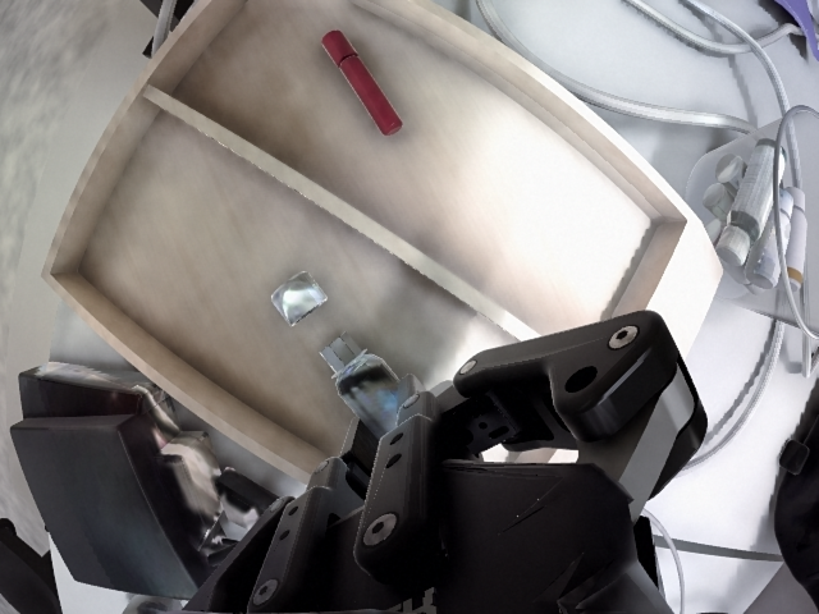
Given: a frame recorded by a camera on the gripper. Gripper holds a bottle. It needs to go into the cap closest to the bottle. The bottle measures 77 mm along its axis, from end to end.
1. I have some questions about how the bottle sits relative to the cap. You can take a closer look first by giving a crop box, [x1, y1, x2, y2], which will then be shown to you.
[280, 280, 470, 470]
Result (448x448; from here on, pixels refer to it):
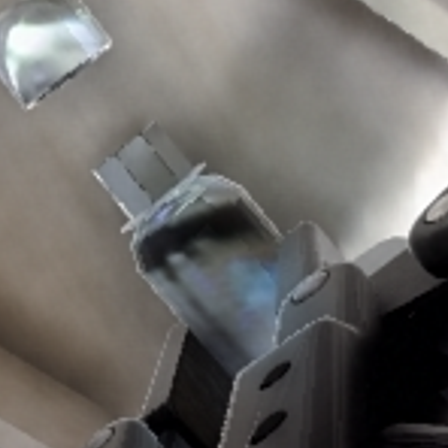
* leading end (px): [123, 146]
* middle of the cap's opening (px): [68, 76]
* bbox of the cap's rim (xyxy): [31, 47, 106, 105]
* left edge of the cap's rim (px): [31, 105]
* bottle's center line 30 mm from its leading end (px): [241, 288]
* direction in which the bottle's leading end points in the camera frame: [-0.62, -0.78, -0.06]
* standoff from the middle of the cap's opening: 14.2 mm
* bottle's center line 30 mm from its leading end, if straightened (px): [239, 289]
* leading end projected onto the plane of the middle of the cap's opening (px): [69, 76]
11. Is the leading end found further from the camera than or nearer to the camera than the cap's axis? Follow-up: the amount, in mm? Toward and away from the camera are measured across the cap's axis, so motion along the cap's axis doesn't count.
Hard to tell from this view: somewhere between 15.0 mm nearer and 14.0 mm further. A closer look or another angle would help.
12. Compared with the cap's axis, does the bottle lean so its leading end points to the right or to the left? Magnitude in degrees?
left, 0.4°
